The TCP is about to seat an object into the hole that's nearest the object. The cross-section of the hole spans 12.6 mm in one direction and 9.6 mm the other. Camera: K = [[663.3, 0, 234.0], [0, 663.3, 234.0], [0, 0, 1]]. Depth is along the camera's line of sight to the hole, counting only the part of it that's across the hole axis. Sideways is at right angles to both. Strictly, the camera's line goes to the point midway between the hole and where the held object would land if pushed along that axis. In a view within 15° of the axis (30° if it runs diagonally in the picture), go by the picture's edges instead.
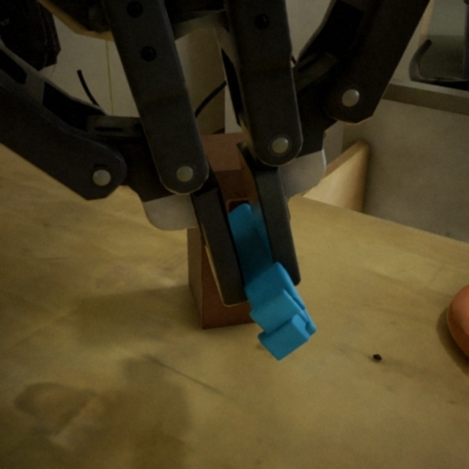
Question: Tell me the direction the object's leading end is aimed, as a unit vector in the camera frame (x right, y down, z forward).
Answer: [-0.22, -0.49, 0.85]
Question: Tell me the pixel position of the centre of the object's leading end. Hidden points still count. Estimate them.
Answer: (238, 220)
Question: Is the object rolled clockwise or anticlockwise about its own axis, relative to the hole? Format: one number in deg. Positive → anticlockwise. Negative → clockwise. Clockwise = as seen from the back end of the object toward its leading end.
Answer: 36.2
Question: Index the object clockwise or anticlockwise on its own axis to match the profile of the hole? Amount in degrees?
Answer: 36.2 deg clockwise
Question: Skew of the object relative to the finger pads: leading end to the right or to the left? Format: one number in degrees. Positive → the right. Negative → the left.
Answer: -1.1
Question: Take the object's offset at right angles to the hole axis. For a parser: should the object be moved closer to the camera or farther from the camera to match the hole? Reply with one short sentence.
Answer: It should be moved farther from the camera.
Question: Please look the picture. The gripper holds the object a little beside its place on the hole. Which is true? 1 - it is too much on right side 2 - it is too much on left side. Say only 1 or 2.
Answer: 2
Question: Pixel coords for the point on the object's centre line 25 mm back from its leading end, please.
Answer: (258, 262)
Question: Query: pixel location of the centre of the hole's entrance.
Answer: (247, 212)
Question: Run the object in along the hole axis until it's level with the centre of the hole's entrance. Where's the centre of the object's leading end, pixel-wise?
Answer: (232, 210)
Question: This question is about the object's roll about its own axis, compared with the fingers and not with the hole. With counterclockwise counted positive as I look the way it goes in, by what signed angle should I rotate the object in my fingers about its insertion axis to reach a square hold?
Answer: -23.3°
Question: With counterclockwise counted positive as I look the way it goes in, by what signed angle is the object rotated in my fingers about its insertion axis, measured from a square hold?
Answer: 23.3°
